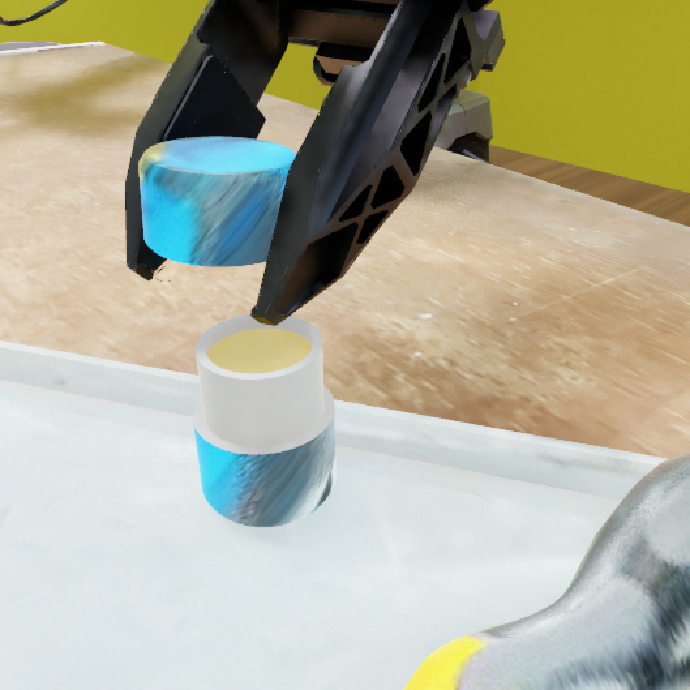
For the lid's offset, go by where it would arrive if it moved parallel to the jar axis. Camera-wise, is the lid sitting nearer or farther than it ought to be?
farther
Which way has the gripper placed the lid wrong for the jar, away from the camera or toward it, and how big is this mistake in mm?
Away from the camera, 15 mm.
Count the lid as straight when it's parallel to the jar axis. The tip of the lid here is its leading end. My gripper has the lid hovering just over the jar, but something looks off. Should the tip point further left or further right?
Further right.
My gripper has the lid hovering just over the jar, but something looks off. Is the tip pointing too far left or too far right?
Too far left.
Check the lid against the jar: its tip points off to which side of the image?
Left
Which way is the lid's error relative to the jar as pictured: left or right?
Left
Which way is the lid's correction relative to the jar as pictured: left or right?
Right
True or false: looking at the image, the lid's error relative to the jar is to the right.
False
